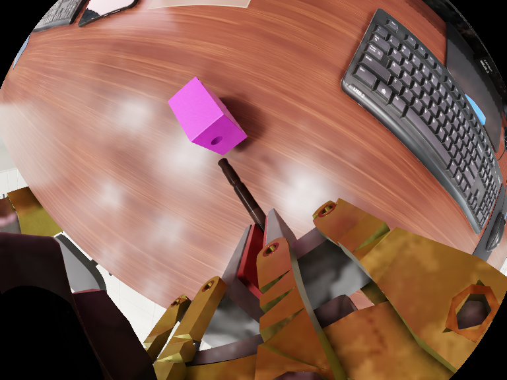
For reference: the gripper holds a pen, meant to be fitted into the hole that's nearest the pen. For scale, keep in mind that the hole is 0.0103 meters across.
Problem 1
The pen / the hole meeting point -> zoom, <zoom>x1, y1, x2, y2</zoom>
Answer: <zoom>170, 110, 270, 210</zoom>
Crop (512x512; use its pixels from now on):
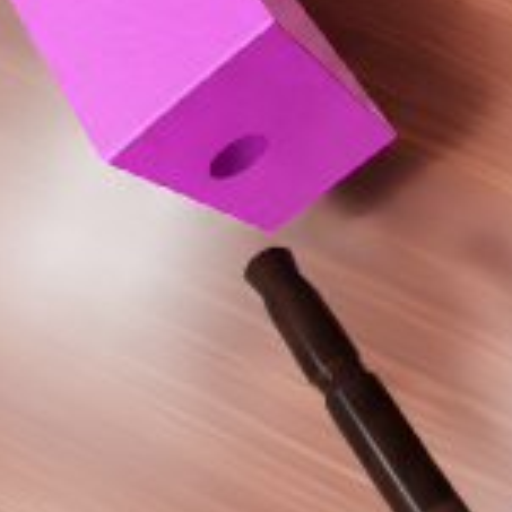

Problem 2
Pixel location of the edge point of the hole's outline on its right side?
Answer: (267, 138)

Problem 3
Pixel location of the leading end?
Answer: (265, 261)

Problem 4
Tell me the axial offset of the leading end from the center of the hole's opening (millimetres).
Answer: 17 mm

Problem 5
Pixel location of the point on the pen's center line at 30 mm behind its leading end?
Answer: (374, 428)

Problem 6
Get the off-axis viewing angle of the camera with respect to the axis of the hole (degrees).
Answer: 63.3 deg

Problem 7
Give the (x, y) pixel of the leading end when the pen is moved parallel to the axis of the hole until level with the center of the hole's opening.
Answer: (210, 175)

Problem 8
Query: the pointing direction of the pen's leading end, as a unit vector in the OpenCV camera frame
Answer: [-0.55, -0.79, 0.27]

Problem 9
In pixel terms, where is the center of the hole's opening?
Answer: (238, 156)

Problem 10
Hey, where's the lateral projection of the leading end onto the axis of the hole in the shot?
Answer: (294, 242)

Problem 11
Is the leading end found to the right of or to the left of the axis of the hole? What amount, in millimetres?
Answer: Left, 5 mm

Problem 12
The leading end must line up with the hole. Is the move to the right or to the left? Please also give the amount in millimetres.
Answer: Right, 5 mm

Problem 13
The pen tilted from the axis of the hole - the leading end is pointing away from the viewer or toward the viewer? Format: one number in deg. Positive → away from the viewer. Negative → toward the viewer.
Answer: 7.7

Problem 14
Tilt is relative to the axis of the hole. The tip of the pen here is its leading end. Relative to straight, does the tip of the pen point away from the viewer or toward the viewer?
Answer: away
